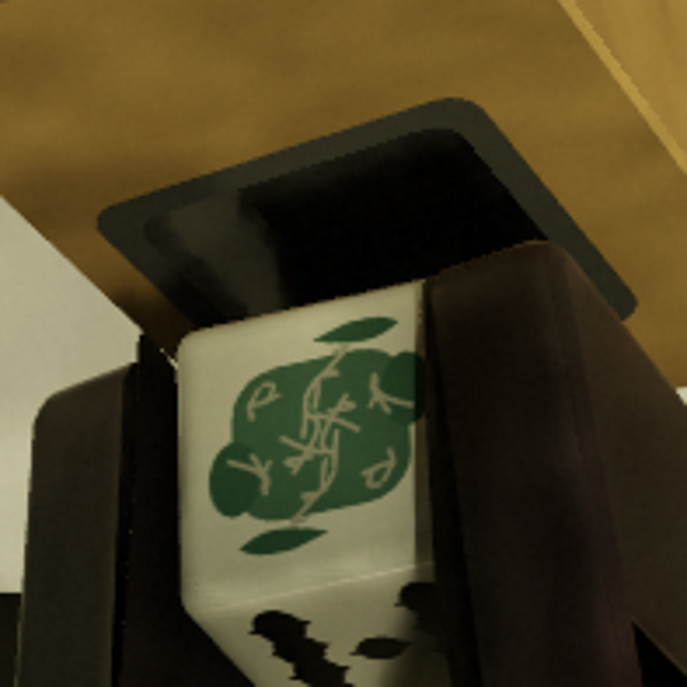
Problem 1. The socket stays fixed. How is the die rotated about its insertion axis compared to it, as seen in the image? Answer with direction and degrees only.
clockwise 9 degrees
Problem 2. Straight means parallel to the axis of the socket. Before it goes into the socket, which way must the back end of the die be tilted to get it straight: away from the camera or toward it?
The back end must be tilted 2° toward the camera.
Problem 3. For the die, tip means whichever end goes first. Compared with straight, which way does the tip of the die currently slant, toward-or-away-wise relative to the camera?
Toward the camera
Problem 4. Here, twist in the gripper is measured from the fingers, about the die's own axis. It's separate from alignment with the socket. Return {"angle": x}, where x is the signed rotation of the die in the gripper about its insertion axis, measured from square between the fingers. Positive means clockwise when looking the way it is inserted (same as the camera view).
{"angle": 9}
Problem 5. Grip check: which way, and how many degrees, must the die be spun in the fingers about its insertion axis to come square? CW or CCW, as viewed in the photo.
CCW 9°
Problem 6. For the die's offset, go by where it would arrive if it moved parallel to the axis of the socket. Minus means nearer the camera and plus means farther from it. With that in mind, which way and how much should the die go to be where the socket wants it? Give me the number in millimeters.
+2.1 mm
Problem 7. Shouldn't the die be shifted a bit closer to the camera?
No
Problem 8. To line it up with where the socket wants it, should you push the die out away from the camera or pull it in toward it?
Push out
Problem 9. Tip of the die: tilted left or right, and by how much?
Left by 3°
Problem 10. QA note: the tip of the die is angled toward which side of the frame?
Left
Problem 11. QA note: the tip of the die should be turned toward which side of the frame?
Right
